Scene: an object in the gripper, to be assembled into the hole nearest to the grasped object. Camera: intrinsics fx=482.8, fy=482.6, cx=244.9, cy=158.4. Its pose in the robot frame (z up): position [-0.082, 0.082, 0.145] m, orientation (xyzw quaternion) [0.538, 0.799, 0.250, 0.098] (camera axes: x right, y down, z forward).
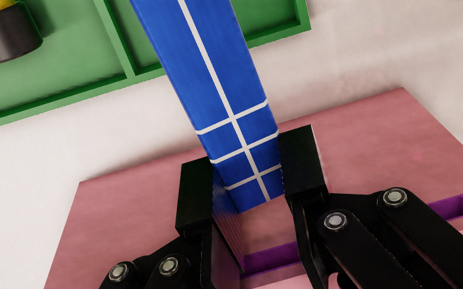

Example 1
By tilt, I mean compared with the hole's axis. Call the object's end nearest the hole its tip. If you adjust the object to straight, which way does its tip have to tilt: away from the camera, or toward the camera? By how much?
Toward the camera, 5 degrees

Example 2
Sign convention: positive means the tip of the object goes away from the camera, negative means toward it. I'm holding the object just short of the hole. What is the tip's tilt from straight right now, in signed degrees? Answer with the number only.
5

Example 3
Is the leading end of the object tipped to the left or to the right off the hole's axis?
Right

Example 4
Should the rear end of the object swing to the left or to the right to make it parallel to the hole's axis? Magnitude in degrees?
5° right

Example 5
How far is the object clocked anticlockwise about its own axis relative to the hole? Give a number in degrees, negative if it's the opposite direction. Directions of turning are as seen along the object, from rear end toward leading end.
6

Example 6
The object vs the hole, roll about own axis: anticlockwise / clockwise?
Anticlockwise

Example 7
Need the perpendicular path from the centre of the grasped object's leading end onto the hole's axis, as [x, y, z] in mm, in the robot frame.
[2.4, -2.9, 9.1]

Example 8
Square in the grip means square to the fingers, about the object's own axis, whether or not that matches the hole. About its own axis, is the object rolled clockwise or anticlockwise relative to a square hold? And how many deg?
13° anticlockwise

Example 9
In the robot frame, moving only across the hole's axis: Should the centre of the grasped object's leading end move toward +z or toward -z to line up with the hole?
+z

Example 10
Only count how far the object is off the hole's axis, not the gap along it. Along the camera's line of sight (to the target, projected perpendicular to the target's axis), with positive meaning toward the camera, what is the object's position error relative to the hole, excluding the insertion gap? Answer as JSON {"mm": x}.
{"mm": -9}

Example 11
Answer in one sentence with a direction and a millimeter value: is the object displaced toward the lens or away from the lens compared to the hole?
It is displaced 9 mm away from the lens.

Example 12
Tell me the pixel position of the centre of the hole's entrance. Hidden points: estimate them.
(268, 260)

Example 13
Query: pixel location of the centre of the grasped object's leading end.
(267, 198)

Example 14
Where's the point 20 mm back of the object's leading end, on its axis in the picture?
(239, 133)

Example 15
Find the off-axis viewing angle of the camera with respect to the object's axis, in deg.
49

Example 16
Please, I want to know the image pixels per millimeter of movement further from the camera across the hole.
3.0

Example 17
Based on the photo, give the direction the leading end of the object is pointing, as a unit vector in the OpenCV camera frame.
[0.33, 0.74, 0.59]

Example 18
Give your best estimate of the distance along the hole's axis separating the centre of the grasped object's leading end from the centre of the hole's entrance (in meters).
0.010

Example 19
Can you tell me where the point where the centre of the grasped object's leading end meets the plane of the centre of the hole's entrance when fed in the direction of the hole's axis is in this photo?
(277, 230)

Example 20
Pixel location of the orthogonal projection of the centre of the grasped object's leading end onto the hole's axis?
(257, 227)

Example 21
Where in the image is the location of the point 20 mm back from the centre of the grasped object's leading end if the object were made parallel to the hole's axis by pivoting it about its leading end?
(245, 126)

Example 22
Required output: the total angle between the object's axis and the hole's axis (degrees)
7
